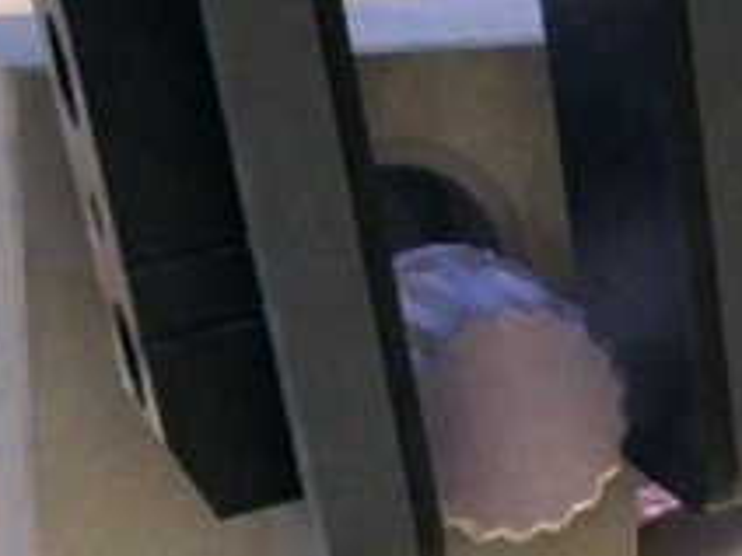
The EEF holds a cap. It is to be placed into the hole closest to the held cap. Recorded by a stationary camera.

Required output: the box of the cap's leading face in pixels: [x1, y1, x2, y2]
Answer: [318, 244, 568, 504]
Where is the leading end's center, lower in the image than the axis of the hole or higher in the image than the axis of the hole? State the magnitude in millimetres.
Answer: 2.6 mm lower
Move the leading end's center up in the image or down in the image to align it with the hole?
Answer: up
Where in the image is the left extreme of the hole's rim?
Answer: (255, 314)
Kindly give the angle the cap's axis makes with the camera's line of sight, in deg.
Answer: 18
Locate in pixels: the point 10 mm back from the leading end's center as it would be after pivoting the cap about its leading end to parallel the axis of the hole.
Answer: (505, 433)
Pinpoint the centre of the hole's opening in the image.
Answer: (382, 294)
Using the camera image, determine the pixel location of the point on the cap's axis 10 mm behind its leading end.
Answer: (488, 402)
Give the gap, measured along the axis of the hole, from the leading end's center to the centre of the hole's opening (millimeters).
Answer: 9.2
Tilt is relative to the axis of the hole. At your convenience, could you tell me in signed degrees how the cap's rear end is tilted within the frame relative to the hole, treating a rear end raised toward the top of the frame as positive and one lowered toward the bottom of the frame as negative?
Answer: +12°
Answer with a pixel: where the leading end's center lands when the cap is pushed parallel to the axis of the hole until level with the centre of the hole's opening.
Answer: (395, 328)
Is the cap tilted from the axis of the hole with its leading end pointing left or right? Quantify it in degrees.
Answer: 6 deg right
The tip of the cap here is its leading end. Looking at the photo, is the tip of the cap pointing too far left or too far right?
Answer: It's pointing too far right.
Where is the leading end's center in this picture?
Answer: (445, 376)
